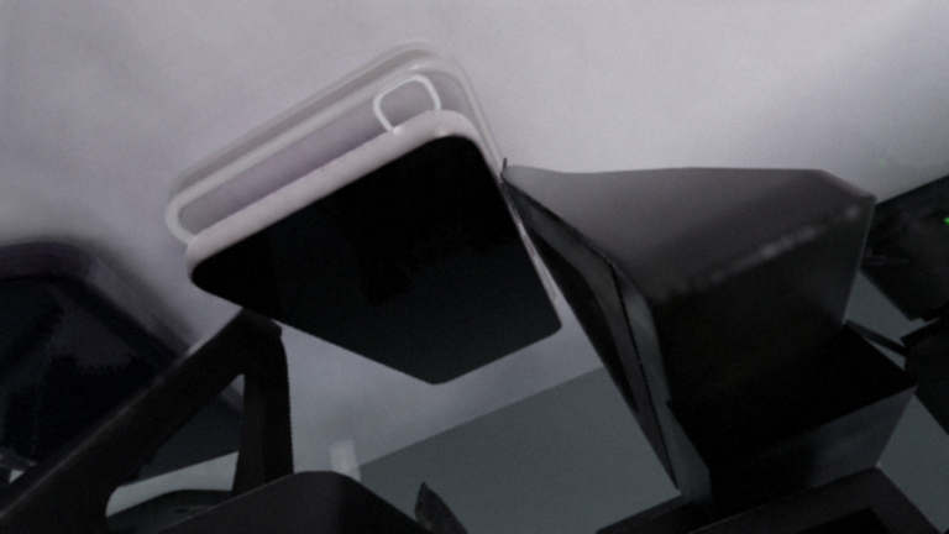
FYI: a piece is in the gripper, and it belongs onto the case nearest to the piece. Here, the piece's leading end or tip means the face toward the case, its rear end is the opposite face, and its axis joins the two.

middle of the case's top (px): (436, 279)
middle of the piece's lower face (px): (437, 292)
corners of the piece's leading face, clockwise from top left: (168, 244), (454, 90), (557, 313), (431, 370)
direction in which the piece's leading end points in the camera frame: [-0.32, -0.81, 0.49]
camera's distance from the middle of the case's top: 15.1 cm
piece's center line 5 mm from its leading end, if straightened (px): (442, 304)
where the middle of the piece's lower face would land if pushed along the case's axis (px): (435, 285)
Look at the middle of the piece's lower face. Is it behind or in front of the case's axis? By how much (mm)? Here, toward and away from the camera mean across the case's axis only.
behind, 3.9 mm
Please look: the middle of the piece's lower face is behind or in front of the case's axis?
behind
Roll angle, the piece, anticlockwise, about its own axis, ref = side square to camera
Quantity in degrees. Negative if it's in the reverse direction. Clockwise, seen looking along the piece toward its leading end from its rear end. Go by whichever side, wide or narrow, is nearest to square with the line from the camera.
14
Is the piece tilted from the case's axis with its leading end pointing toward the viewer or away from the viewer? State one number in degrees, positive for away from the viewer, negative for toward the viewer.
-1
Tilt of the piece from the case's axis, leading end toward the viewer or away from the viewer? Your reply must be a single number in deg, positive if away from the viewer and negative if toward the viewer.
-1
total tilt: 1°
